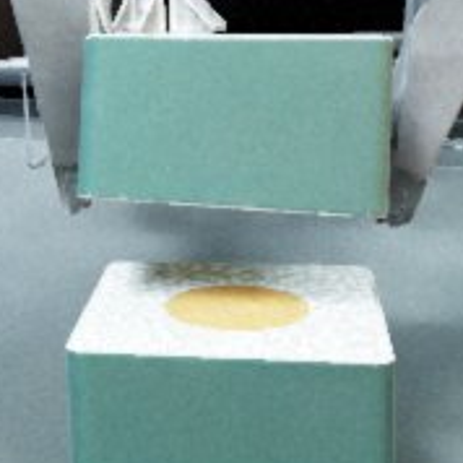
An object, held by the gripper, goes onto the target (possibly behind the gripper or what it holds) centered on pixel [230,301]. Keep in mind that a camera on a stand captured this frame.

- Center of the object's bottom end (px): [229, 203]
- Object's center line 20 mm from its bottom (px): [237, 58]
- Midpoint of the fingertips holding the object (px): [229, 214]
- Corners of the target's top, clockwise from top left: [107, 259], [372, 263], [399, 357], [60, 346]
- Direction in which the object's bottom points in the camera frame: [-0.06, 1.00, -0.02]
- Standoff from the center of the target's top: 9.9 mm
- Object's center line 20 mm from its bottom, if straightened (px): [225, 58]
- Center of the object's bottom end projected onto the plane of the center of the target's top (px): [231, 273]
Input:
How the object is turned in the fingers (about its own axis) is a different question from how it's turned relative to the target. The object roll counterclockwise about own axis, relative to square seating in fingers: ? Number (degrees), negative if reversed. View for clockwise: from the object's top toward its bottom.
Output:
0
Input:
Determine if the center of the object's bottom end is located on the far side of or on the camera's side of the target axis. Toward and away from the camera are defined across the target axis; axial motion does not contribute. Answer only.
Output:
Far side
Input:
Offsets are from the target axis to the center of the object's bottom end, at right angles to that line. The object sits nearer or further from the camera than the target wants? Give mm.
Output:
Further, 12.5 mm.
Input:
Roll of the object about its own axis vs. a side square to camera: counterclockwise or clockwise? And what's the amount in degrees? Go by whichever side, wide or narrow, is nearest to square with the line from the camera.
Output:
Clockwise, 1°
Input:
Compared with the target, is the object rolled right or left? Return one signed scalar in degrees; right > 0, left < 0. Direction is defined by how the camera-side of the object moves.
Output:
1
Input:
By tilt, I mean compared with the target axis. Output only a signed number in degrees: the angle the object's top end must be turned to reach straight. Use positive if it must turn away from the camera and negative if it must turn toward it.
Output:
-11
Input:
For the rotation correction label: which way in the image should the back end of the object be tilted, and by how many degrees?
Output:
Left, 5°
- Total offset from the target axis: 12.5 mm
